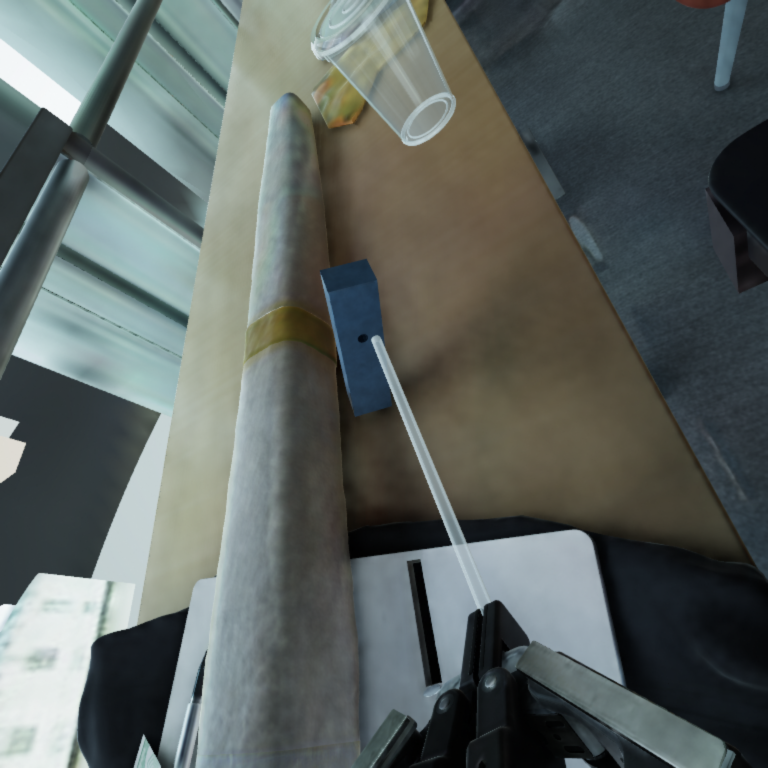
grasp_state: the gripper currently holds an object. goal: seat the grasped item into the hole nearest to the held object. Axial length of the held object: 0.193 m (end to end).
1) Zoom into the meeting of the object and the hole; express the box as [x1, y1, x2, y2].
[330, 300, 430, 400]
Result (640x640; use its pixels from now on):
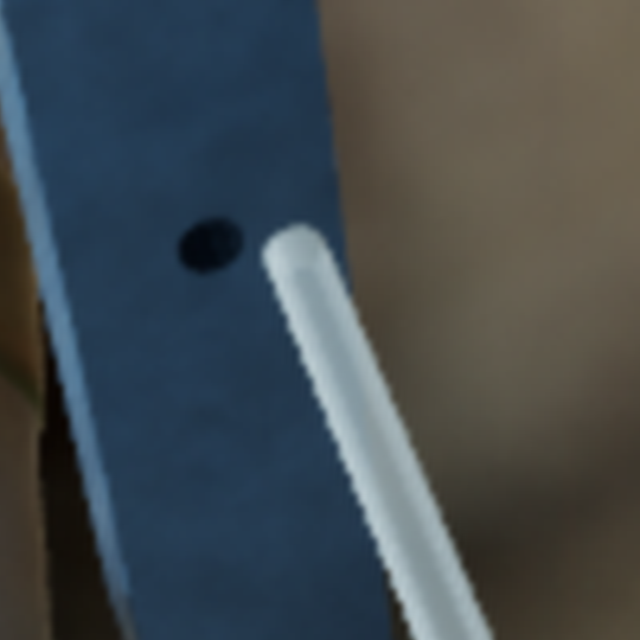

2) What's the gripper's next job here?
Shift the object 0.0073 m left and 0.0037 m closer to the camera. Then push it straight in.
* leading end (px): [294, 249]
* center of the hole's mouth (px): [210, 246]
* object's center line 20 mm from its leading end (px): [352, 391]
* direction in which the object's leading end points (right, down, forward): [-0.28, -0.71, 0.65]
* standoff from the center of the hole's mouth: 0.0012 m
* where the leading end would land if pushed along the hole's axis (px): [291, 242]
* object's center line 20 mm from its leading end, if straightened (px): [355, 388]
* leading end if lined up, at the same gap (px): [214, 254]
